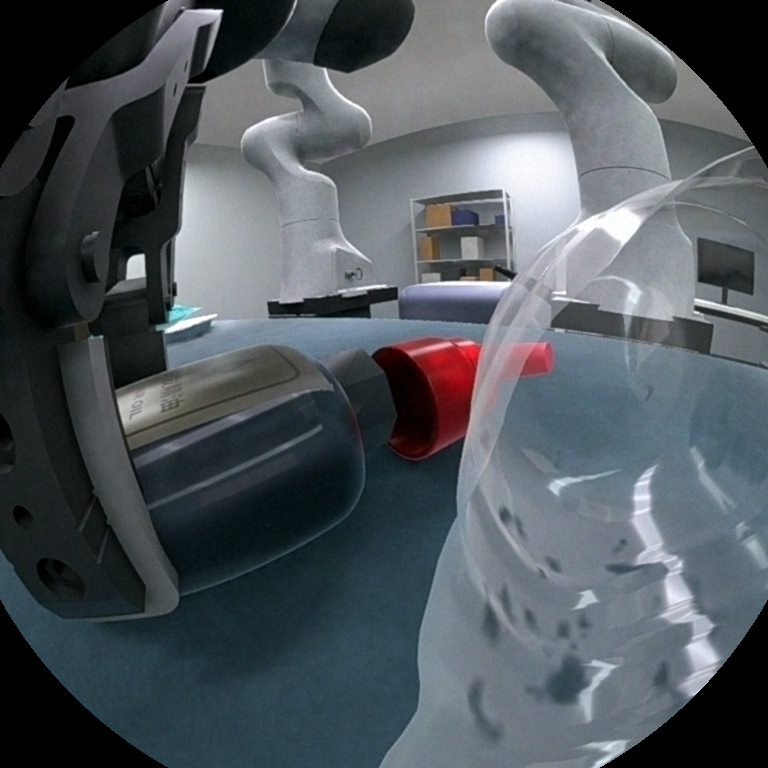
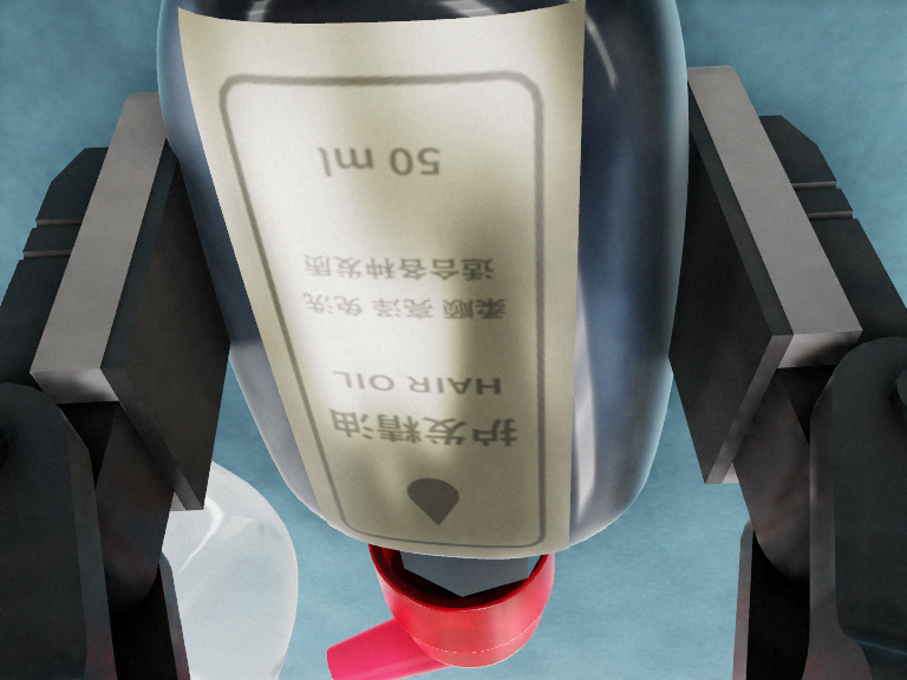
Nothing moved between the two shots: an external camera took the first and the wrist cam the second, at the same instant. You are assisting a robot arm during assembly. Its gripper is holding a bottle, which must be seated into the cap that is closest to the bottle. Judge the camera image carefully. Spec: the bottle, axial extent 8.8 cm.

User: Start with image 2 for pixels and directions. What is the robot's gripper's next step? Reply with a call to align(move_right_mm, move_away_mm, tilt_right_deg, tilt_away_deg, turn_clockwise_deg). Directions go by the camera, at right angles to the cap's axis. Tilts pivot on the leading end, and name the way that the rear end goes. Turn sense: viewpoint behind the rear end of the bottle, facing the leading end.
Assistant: align(-2.1, 4.7, -1, -3, 0)
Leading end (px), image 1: (364, 395)
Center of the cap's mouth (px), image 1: (396, 405)
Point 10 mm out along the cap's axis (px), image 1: (364, 416)
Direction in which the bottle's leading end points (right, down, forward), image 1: [0.80, -0.30, 0.52]
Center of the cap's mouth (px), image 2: (459, 521)
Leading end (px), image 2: (472, 520)
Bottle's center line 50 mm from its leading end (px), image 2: (444, 270)
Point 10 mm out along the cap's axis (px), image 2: (454, 489)
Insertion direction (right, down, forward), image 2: [0.09, 0.68, 0.72]
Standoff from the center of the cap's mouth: 7.7 mm
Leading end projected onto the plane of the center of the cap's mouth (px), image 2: (476, 544)
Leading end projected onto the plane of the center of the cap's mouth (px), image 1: (388, 387)
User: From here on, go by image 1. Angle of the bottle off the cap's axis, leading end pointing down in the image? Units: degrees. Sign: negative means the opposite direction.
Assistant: -3
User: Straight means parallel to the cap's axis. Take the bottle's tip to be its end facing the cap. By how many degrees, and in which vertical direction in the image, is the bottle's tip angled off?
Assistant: 3° up
